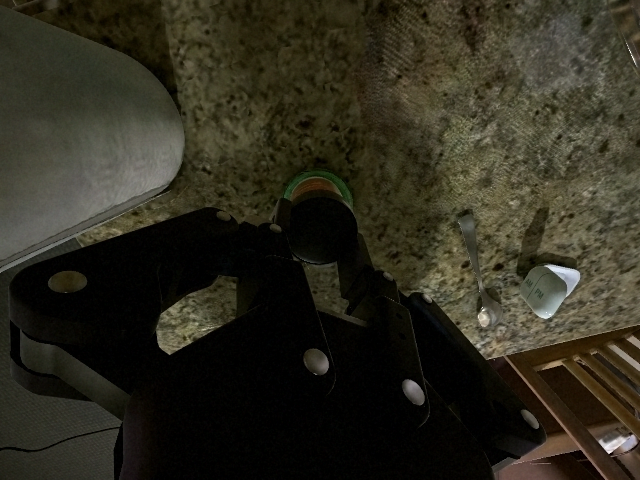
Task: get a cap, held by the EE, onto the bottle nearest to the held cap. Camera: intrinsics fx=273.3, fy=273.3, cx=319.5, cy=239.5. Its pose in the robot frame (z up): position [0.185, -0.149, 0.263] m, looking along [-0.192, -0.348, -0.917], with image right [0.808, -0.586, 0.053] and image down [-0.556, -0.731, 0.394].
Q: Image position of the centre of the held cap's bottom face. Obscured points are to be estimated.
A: (319, 222)
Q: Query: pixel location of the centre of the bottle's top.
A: (323, 245)
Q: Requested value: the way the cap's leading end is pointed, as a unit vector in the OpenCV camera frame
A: [-0.04, -0.50, 0.87]
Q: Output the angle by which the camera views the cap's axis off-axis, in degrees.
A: 26 deg
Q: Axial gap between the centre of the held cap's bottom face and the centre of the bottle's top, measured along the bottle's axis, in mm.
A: 11.1 mm
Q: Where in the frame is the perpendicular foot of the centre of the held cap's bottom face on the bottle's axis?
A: (324, 253)
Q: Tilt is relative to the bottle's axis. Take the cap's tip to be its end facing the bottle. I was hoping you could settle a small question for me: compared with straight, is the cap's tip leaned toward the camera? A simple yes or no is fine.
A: Yes
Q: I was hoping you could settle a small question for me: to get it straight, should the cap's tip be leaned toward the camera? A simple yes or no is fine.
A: No
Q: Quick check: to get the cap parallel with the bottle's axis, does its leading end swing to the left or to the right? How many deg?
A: Left, 2 deg
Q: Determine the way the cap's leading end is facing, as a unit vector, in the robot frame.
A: [0.08, 0.09, -0.99]
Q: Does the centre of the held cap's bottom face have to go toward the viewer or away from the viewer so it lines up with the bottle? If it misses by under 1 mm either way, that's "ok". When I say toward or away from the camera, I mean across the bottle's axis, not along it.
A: Away
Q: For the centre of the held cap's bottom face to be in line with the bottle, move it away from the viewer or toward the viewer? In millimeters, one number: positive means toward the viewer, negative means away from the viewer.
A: -19.8
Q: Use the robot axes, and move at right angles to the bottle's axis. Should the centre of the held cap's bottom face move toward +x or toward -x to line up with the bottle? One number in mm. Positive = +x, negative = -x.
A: -9.1
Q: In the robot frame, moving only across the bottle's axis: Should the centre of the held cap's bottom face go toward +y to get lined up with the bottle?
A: No
